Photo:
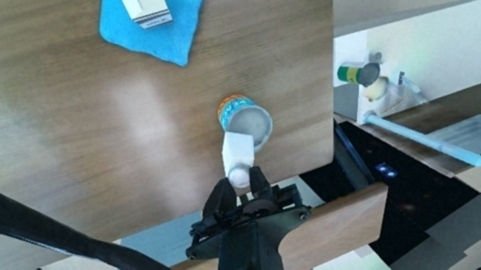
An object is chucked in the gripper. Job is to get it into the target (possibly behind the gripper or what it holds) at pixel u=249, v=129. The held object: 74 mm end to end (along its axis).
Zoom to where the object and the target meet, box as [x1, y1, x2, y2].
[180, 90, 290, 200]
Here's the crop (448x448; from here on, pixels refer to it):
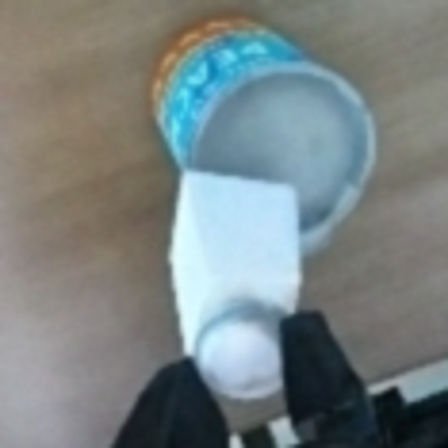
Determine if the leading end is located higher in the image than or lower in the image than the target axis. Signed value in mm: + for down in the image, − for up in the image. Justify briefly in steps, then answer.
Leading end at (230, 221), target at (283, 160)
Gap along the axis ≈ 5.1 mm
Pushed straight in, it lands at (226, 214)
Its miss has a component of 48.4 px down in the image
Scale that way ≈ 2.7 px/mm
Offset = 48.4 / 2.7 = 17.9 mm
Answer: 17.9
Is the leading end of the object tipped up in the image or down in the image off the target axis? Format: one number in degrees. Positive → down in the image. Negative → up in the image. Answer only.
-2
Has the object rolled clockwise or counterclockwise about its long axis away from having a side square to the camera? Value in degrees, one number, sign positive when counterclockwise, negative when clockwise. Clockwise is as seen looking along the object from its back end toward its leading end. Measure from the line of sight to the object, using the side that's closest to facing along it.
-19
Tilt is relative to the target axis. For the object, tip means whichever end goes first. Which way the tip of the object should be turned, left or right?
It should be turned to the left.
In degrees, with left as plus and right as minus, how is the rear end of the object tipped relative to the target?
+9°
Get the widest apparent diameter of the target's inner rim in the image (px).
181
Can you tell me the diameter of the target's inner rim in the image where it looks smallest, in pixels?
158
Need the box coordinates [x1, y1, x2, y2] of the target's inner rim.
[195, 72, 367, 240]
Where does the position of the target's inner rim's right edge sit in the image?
(367, 151)
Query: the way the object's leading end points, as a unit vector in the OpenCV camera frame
[-0.09, -0.44, 0.90]
